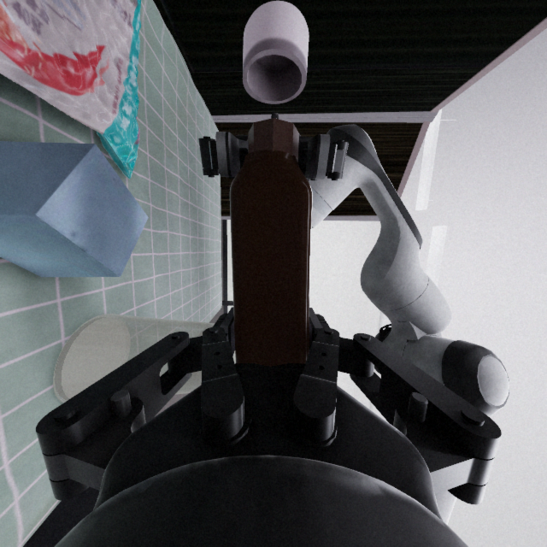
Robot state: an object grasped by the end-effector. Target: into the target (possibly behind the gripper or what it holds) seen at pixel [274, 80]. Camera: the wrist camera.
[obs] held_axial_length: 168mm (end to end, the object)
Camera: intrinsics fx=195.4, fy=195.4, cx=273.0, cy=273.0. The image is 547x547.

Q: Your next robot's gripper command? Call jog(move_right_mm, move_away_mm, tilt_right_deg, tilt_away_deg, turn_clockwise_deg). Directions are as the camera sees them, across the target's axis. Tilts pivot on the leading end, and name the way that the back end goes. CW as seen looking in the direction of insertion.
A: jog(-0.2, 0.2, -1, -3, 0)
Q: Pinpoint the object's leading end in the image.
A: [273, 132]
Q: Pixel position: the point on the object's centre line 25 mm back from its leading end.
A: [273, 177]
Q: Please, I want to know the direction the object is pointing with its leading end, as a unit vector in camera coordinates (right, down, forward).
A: [0.01, -0.98, -0.19]
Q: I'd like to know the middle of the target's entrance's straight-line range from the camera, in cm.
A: 16.0 cm
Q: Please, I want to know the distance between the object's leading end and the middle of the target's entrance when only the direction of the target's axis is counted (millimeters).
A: 27.8
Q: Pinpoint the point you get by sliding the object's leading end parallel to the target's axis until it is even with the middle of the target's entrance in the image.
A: [274, 80]
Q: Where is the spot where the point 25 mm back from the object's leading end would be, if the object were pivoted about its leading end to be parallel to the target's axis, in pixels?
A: [272, 176]
